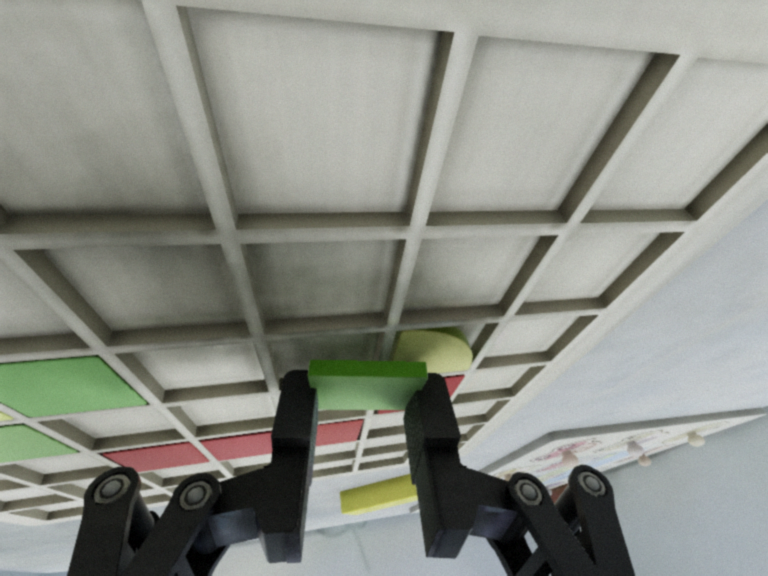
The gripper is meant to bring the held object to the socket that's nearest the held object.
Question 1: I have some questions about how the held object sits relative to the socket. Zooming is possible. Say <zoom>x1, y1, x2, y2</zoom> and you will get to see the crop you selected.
<zoom>230, 240, 550, 560</zoom>
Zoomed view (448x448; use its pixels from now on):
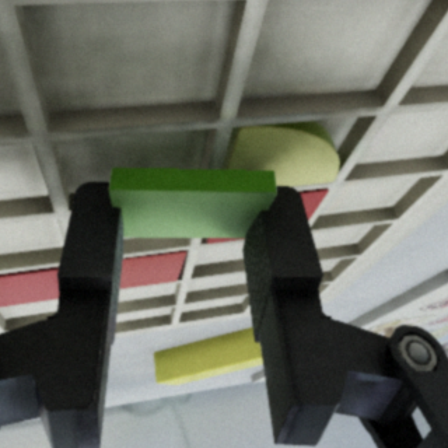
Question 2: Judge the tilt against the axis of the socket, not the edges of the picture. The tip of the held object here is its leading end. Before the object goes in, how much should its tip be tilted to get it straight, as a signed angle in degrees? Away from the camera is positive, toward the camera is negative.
+4.4°
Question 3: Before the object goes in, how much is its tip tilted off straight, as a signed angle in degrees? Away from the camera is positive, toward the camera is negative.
-4.4°
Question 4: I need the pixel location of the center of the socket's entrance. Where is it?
[136, 173]
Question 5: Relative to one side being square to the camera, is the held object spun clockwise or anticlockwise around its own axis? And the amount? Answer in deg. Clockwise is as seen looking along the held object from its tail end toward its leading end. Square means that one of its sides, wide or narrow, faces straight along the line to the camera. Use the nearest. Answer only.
clockwise, 2.8°
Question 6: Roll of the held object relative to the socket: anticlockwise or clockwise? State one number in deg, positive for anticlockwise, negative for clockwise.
2.0
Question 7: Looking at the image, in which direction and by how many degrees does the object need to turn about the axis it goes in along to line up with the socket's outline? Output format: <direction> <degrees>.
clockwise 2.0
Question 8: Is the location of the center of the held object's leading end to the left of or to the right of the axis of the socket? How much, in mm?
right, 9.0 mm
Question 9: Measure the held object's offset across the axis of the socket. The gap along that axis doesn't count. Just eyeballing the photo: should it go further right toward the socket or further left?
It should go further left.
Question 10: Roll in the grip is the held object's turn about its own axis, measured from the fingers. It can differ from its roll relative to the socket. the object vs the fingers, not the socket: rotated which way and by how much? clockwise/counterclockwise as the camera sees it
counterclockwise, 1.7°
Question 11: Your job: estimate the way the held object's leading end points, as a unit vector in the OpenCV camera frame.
[-0.02, -0.83, 0.56]
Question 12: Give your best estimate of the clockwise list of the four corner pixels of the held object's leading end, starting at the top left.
[110, 167], [276, 170], [250, 219], [121, 218]
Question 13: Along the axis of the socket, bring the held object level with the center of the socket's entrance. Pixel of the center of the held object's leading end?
[185, 166]
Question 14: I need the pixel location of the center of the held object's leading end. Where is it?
[190, 197]
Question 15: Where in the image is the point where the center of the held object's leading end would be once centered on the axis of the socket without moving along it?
[139, 204]
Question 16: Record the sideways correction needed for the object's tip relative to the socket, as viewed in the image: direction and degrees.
Left, 8.5°
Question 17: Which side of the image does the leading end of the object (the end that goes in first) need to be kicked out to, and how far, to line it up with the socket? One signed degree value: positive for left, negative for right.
8.5°
